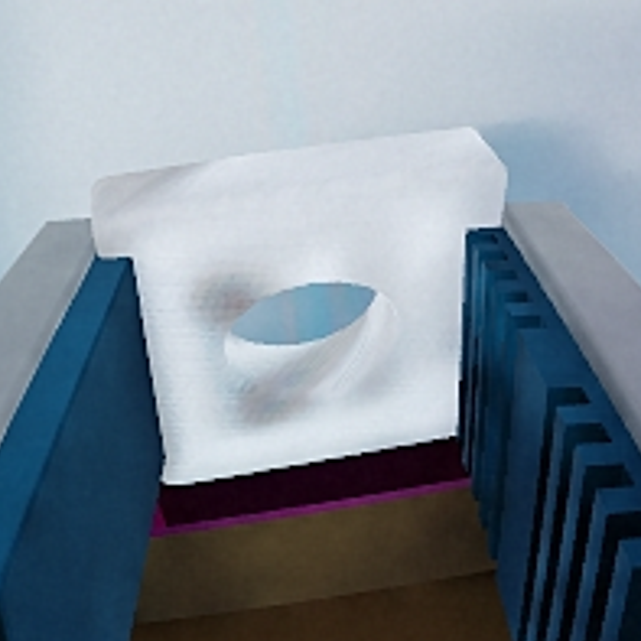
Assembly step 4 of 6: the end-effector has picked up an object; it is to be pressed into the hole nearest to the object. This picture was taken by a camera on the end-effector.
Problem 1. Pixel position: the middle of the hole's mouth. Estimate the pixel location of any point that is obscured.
(317, 461)
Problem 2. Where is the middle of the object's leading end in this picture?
(310, 439)
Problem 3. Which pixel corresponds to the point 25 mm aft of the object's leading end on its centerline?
(301, 215)
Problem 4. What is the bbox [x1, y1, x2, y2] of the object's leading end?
[153, 390, 469, 492]
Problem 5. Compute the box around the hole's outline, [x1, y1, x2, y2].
[127, 391, 518, 532]
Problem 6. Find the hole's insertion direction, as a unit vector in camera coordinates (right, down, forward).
[0.20, 0.83, 0.51]
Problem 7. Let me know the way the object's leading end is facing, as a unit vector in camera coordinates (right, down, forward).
[0.06, 0.78, 0.62]
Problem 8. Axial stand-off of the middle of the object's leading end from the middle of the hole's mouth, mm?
3.0 mm
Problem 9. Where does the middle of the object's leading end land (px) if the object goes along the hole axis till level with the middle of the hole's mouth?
(316, 463)
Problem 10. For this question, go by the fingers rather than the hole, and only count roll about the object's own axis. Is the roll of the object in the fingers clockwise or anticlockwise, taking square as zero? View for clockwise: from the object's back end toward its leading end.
anticlockwise
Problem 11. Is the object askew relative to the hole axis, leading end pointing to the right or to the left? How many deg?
left, 7°
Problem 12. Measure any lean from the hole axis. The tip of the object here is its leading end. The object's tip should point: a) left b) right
b
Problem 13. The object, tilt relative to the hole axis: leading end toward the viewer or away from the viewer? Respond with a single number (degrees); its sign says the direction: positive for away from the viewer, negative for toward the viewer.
8
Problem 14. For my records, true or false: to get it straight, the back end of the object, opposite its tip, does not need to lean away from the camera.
False
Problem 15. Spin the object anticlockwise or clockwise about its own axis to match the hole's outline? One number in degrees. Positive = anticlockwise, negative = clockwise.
-9
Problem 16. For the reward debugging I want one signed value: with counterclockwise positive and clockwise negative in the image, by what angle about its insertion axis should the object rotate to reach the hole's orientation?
-9°
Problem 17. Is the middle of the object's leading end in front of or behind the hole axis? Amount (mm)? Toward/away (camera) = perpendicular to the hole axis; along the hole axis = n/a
in front, 0.4 mm
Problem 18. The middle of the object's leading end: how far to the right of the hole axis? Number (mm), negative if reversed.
-0.2
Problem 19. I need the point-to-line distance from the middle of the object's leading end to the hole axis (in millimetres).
0.4 mm
